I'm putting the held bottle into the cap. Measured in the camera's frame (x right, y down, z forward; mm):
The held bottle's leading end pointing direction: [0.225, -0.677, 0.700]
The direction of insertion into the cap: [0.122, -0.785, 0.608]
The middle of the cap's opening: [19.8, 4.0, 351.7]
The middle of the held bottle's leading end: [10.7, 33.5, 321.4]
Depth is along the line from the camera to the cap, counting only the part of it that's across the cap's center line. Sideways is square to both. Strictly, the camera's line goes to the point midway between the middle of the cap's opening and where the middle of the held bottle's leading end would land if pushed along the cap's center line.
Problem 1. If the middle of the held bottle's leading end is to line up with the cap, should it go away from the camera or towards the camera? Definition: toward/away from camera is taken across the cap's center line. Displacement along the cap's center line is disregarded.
away
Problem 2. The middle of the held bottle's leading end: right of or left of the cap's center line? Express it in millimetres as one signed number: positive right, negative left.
-4.1
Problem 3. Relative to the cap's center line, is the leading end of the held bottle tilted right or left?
right
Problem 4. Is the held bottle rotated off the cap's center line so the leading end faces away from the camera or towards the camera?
away
